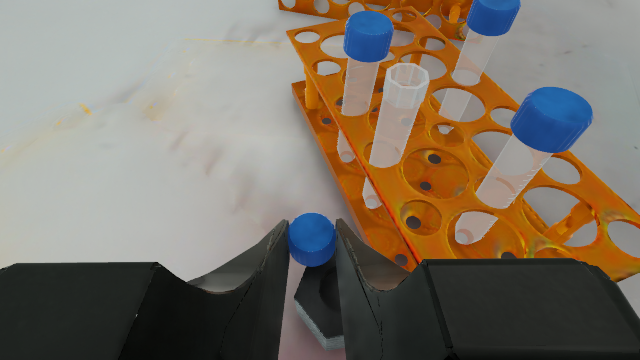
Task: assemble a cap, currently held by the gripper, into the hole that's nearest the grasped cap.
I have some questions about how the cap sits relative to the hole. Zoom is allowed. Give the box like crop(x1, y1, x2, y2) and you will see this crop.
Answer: crop(210, 160, 410, 360)
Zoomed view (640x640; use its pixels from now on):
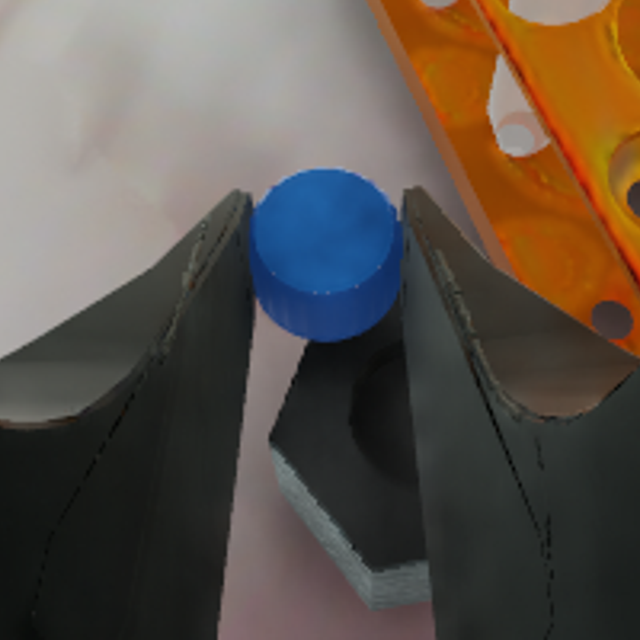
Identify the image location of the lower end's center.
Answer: [326, 269]
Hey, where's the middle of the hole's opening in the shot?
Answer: [425, 409]
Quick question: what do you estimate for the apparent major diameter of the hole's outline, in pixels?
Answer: 156 px
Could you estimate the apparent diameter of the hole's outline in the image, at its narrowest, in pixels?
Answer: 150 px
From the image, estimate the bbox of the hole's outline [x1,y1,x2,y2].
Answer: [348, 336, 502, 489]
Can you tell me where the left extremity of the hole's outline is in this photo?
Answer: [348, 407]
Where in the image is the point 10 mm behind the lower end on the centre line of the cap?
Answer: [324, 237]
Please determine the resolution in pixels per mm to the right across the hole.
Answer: 6.9
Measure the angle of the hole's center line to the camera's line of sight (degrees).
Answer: 18.8°
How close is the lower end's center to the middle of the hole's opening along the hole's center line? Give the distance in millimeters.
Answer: 14.6 mm
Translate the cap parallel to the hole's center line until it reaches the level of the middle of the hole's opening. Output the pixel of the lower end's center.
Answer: [329, 311]
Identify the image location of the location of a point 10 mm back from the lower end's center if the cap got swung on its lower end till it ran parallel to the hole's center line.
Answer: [324, 236]
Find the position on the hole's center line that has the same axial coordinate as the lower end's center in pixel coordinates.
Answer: [429, 373]
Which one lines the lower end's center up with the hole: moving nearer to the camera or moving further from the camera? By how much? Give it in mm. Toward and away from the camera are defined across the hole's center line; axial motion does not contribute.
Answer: nearer, 14.9 mm
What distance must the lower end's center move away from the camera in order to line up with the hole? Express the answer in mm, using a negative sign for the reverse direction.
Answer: -14.9
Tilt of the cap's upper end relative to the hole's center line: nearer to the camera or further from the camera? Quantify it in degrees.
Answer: nearer, 0.2°
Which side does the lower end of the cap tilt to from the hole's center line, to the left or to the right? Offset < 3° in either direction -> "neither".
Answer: neither
